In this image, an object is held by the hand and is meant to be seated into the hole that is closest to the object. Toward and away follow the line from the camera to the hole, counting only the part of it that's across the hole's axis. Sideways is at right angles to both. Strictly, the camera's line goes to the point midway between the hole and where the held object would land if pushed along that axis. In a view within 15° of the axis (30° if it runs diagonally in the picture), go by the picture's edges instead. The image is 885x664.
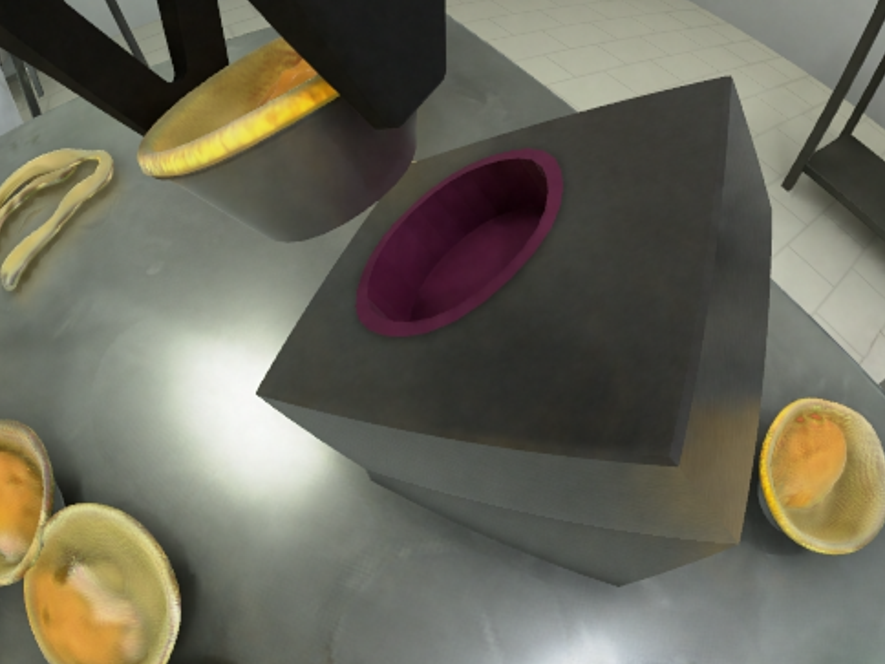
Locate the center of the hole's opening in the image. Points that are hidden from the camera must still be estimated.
(453, 232)

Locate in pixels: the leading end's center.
(339, 184)

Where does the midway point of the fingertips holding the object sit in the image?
(293, 126)

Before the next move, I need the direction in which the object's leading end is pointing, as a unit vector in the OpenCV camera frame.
[0.25, 0.71, 0.66]

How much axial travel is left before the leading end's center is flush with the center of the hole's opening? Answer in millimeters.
24.0 mm

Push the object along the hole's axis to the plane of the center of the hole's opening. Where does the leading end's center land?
(418, 273)

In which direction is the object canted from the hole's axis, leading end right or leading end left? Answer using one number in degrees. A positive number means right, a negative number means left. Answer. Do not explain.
-10

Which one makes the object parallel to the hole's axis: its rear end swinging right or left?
left

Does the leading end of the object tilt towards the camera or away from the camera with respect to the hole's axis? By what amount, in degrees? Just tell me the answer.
away, 8 degrees

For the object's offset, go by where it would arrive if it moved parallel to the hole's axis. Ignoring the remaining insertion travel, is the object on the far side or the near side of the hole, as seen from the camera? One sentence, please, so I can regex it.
It is on the near side.

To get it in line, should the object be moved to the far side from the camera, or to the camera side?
To the far side from the camera, 3.7 mm.

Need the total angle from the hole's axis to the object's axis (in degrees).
13 degrees
